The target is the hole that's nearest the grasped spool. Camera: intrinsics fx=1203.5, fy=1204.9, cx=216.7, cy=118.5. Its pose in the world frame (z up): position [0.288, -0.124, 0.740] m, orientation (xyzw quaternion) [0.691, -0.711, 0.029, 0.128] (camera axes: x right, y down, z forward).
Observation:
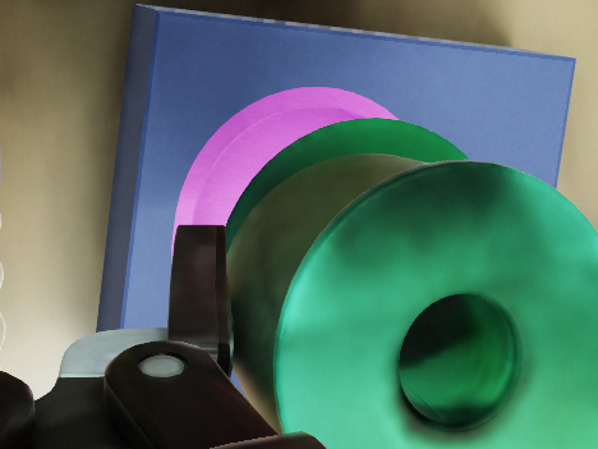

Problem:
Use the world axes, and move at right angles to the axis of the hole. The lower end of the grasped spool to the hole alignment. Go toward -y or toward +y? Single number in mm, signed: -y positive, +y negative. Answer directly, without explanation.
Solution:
8.8

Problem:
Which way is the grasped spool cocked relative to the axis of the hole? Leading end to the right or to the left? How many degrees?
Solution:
0 degrees

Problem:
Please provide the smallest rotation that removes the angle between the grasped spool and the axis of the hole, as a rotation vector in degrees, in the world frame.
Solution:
[0, 0, 0]

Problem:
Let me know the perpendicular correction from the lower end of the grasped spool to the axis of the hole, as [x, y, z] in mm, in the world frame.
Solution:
[-6.5, -8.8, 0.0]

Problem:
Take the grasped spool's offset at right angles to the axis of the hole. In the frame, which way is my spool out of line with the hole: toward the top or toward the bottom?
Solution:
top
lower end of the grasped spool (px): (364,278)
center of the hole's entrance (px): (309,232)
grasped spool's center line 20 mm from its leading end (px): (413,317)
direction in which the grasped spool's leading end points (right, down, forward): [-0.23, -0.14, 0.96]
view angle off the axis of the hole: 22 degrees
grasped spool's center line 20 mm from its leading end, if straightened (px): (413,316)
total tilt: 0 degrees
